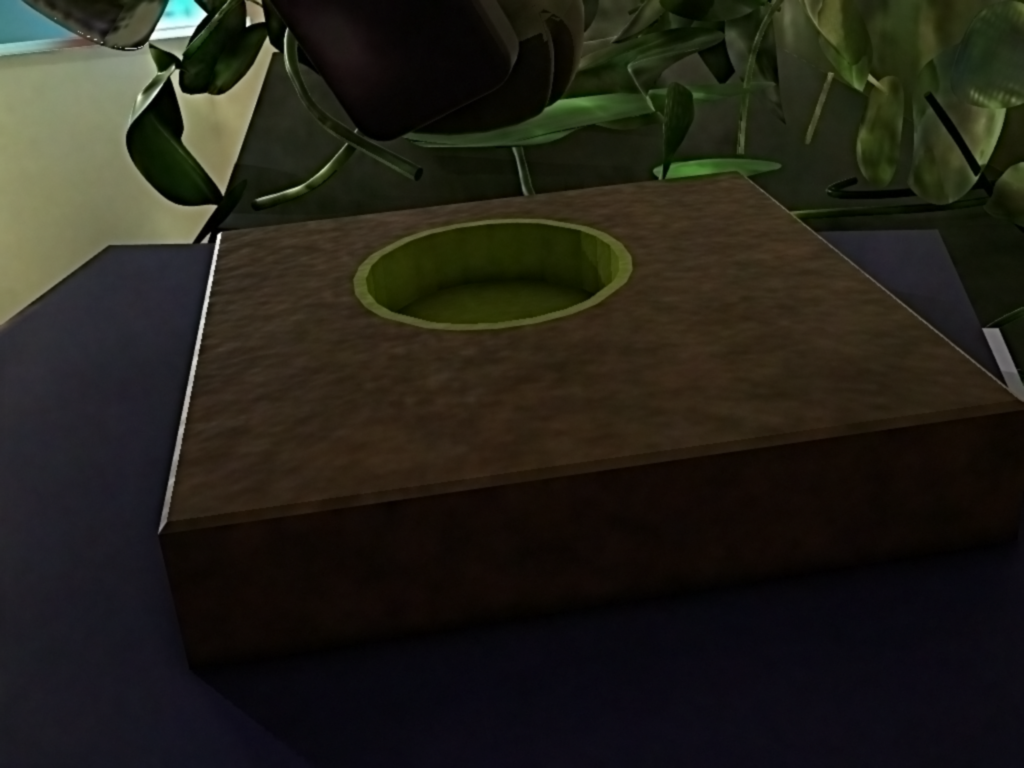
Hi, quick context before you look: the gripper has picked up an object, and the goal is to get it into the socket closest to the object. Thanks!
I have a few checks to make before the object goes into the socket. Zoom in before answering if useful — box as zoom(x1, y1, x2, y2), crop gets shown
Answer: zoom(150, 0, 740, 590)
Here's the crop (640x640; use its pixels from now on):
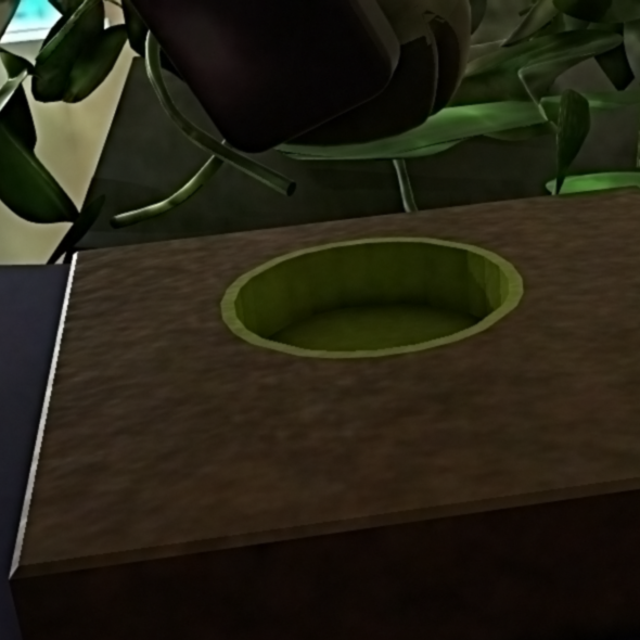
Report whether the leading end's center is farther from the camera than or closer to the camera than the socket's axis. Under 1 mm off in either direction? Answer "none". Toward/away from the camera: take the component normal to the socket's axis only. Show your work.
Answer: Leading end at (326, 90), socket at (371, 290)
Gap along the axis ≈ 26.6 mm
Pushed straight in, it lands at (345, 284)
Its miss has a component of 8.6 px farther from the camera
Scale that way ≈ 2.48 px/mm
Offset = 8.6 / 2.48 = 3.5 mm
Answer: Farther
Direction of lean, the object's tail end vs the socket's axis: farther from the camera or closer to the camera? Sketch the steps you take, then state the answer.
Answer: If it were straight, the object would be seen about 79° from end-on
It's seen about 65° from end-on
Its tail end leans 79 - 65 = 14° closer to the camera, so its leading end points farther from the camera
Answer: Closer
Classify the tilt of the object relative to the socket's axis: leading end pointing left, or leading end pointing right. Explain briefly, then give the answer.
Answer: Leading end at (326, 90)
10 mm back along its center line: (325, 15)
If it were straight, that would be at (319, 11)
The difference has a component of 5.8 px right
At about 7.97 px/mm, that's 5.8 / 7.97 = 0.7 mm
Its tail end leans asin(0.7 / 10) = 4° that way, so its leading end points left
Answer: Left
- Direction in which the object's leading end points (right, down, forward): [-0.01, 0.78, 0.62]
